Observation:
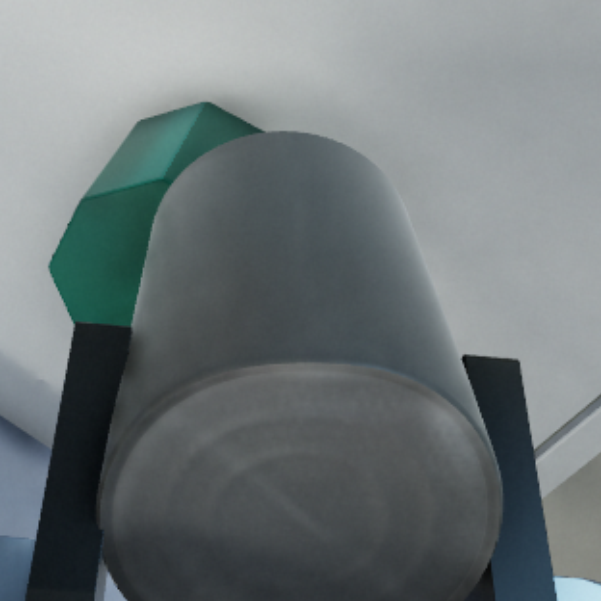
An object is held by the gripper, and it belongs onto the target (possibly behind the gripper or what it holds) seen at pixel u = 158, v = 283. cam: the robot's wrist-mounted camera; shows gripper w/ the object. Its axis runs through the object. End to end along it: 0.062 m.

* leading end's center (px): (280, 250)
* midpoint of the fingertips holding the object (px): (286, 366)
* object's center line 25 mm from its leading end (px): (286, 335)
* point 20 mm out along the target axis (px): (129, 346)
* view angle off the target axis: 33 degrees
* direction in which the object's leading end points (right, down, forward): [0.00, -0.43, 0.90]
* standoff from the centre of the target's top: 4.1 mm
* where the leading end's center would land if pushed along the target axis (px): (283, 239)
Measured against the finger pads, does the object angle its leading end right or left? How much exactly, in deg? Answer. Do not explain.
1 degree right
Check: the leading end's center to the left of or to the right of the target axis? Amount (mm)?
17.5 mm right
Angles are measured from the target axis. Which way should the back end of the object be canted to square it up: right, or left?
It should be canted left.
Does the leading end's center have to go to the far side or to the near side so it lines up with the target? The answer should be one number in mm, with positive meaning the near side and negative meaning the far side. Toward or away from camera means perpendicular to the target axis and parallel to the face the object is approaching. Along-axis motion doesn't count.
-16.9
